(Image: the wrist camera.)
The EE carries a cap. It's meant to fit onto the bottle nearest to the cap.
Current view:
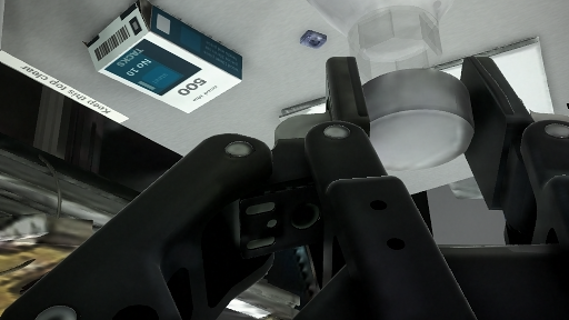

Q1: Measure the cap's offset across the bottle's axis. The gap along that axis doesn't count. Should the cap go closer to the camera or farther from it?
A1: Farther
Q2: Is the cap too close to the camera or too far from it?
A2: Too close
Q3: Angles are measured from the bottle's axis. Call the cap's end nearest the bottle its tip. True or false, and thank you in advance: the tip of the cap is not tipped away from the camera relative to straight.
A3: False
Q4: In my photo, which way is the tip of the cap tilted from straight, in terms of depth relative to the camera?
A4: Away from the camera
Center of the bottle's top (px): (396, 61)
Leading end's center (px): (407, 102)
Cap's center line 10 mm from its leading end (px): (411, 136)
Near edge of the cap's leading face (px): (403, 66)
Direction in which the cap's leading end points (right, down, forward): [0.00, -0.87, 0.49]
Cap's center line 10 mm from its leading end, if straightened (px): (412, 137)
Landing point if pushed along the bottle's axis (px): (400, 47)
